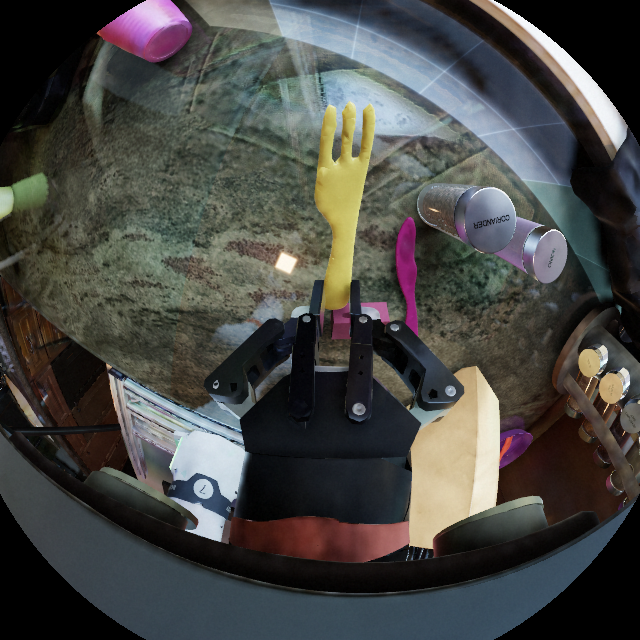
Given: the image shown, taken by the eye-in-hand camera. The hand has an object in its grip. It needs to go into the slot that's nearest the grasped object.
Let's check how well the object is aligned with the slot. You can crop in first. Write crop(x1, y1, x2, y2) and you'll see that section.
crop(270, 210, 400, 340)
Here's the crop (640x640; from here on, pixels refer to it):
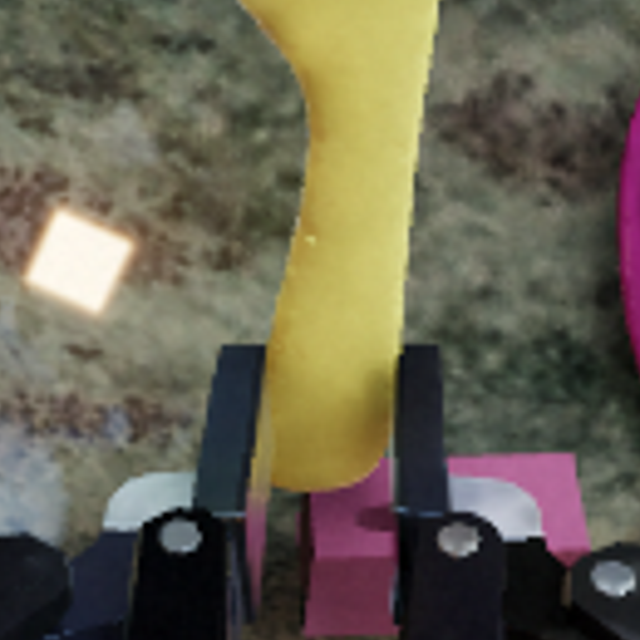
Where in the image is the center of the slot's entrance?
[421, 516]
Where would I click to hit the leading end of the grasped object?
[314, 486]
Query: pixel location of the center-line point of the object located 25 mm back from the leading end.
[320, 412]
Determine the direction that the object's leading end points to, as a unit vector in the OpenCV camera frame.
[0.01, 0.42, 0.91]
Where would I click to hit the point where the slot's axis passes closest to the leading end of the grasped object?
[424, 507]
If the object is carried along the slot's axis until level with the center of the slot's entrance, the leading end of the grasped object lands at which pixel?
[313, 496]
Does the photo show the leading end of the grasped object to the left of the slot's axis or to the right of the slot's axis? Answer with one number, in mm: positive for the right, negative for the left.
-19.2
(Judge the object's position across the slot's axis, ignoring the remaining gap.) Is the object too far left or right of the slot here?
left
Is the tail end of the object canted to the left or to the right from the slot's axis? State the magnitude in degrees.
0°
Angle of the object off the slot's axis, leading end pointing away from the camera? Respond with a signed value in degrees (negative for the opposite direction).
2
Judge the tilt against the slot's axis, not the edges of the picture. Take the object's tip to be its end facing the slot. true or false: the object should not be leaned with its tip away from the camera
true
